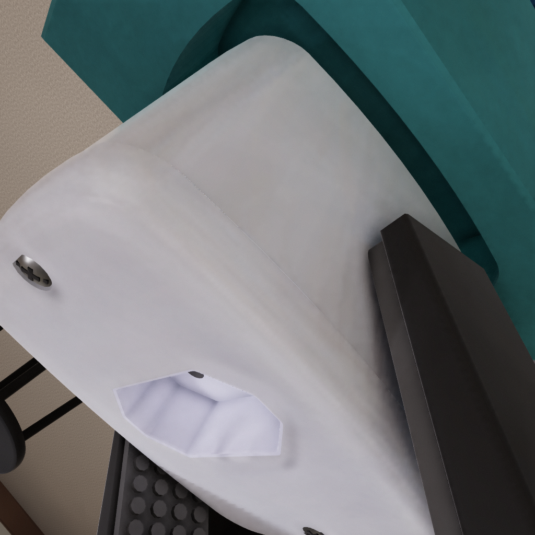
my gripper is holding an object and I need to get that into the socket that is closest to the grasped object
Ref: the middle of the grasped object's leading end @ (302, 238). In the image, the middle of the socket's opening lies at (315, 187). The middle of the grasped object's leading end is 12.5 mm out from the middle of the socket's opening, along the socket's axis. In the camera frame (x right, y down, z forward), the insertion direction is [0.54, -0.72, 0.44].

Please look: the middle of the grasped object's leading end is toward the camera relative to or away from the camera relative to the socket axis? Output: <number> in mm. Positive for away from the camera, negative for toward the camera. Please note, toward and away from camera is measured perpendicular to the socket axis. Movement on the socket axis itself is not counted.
0.5

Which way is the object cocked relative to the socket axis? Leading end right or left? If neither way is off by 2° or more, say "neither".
left

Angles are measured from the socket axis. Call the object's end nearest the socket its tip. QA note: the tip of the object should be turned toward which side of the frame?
Right

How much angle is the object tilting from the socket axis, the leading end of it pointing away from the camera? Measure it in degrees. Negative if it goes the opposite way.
15

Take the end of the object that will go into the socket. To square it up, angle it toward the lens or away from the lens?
Toward the lens

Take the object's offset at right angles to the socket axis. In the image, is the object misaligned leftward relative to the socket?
No

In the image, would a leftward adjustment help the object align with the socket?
Yes
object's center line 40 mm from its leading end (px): (213, 383)
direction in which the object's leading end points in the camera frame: [0.42, -0.64, 0.65]
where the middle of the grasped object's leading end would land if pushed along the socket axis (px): (330, 200)
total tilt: 15°
